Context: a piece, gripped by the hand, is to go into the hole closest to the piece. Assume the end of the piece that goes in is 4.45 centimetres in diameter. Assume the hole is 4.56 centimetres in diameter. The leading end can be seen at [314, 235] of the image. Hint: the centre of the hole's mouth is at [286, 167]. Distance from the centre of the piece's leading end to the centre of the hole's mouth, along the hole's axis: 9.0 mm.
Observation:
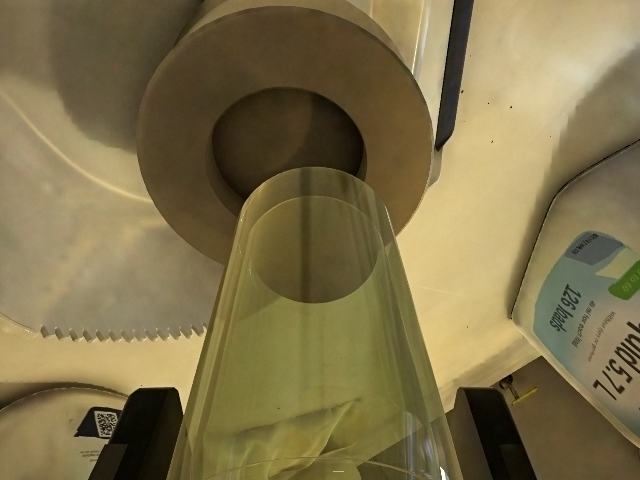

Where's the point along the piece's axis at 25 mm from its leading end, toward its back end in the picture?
[314, 288]
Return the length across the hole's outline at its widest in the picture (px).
162
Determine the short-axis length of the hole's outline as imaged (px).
146
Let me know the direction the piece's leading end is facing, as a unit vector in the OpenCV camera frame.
[-0.01, -0.52, 0.85]
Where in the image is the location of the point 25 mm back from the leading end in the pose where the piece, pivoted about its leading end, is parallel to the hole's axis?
[314, 293]
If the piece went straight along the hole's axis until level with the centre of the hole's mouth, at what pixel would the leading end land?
[314, 219]
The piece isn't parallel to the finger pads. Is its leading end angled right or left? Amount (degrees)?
1° left
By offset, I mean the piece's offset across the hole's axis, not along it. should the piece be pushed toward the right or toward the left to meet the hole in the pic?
toward the left
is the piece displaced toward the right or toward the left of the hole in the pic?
toward the right
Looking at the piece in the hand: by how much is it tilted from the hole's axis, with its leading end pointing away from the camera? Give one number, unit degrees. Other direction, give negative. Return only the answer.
4
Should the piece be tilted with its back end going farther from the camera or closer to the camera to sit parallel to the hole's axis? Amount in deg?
4° farther
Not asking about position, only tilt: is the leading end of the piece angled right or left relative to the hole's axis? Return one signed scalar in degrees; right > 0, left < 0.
0
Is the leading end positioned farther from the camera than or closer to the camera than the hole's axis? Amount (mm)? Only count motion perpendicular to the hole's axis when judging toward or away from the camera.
17.0 mm farther
